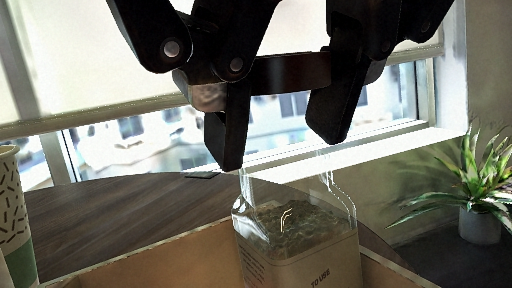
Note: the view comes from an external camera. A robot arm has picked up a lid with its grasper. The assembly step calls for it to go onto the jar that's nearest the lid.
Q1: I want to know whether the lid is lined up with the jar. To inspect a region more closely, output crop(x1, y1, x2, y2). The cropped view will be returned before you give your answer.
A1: crop(180, 10, 380, 210)
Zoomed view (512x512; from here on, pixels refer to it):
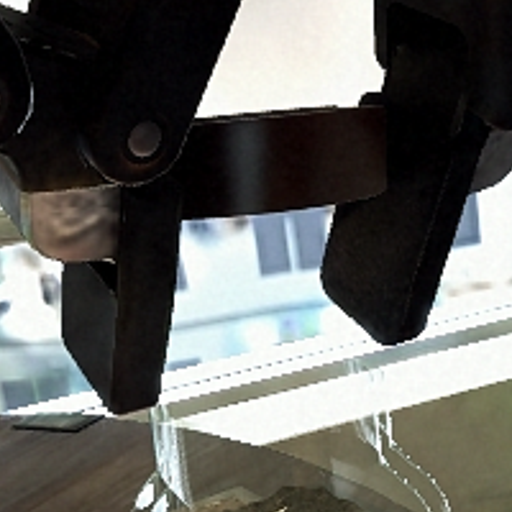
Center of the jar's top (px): (264, 387)

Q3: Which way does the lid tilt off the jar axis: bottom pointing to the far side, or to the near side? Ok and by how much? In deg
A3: 1.2 degrees to the far side
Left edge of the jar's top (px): (146, 403)
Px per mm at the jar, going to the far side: 1.8
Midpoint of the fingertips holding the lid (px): (248, 355)

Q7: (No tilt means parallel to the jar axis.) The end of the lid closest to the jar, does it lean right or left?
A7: It leans left.
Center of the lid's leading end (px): (241, 199)
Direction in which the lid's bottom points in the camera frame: [0.09, 0.96, 0.25]
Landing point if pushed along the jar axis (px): (268, 386)
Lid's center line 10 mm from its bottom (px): (236, 133)
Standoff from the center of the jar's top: 30.3 mm
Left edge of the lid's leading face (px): (100, 212)
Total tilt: 3.9 degrees
